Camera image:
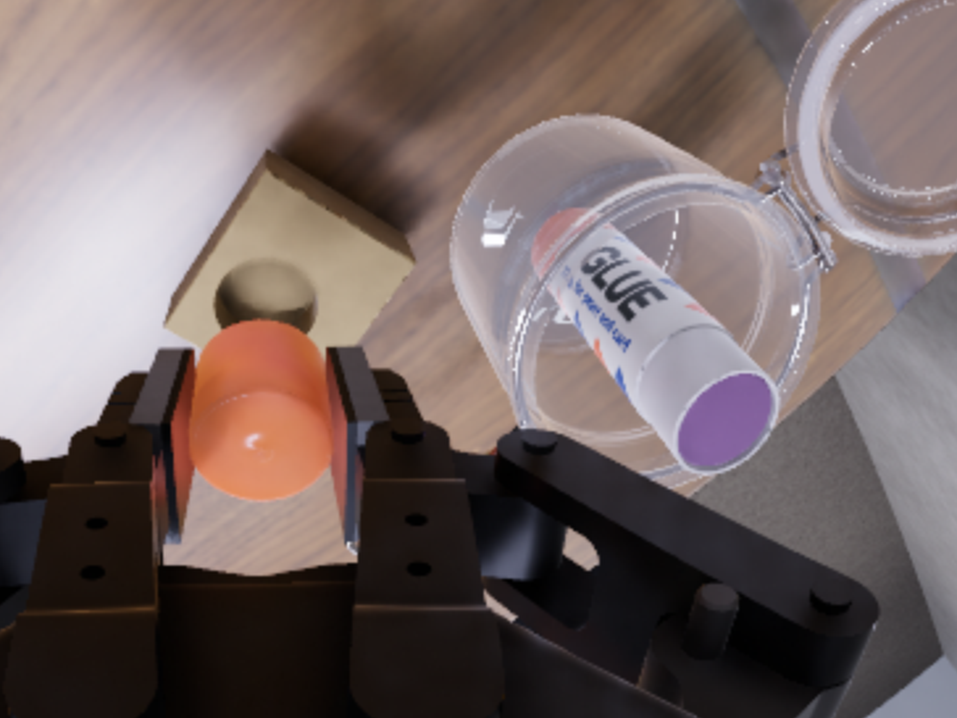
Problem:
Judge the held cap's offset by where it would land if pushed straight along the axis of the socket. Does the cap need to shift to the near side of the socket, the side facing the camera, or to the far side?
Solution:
far
